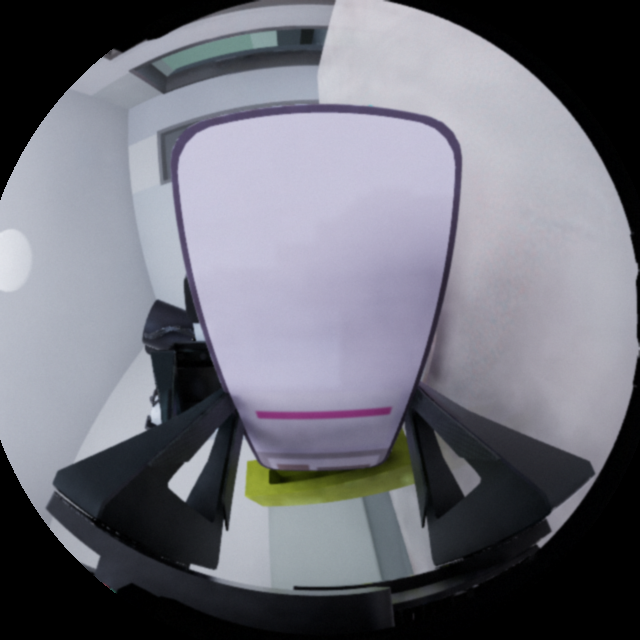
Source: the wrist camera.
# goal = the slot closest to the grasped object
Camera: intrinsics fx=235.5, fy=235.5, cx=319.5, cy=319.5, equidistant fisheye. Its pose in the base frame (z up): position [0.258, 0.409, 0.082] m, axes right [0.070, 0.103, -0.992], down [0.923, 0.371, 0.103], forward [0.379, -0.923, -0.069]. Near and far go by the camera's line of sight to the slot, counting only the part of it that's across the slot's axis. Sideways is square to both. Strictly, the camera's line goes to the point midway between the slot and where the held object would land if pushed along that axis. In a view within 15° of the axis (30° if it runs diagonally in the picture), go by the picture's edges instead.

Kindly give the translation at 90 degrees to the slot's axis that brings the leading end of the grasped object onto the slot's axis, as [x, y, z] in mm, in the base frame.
[-0.2, -1.7, 0.2]
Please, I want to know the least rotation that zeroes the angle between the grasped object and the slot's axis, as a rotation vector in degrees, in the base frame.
[2, 14, 1]
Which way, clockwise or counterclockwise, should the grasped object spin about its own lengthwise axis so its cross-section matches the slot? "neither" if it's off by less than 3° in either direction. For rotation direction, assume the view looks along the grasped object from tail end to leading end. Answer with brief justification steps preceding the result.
Across its leading end, its midline runs from [269, 463] to [375, 461]
Matched to the slot, that would run from [269, 468] to [374, 457]
So it's rolled about 6° clockwise
=> Counterclockwise
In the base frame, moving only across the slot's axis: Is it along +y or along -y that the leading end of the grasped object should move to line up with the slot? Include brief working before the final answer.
Move right ≈ 0.5 mm, along [-0.25, -0.38, -0.89]
Move to the far side ≈ 1.6 mm, along [-0.04, -0.91, 0.40]
y: 0.5 × -0.38 + 1.6 × -0.91 = -1.6 mm
=> -y
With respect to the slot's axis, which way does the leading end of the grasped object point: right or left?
Left
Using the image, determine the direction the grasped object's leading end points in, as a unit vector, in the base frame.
[0.99, -0.16, 0.04]
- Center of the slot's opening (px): [325, 467]
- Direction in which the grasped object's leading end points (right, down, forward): [0.02, 0.86, 0.52]
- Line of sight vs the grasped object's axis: 24°
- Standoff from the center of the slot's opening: 8.2 mm
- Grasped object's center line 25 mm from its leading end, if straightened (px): [310, 448]
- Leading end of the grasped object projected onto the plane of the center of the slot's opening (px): [325, 469]
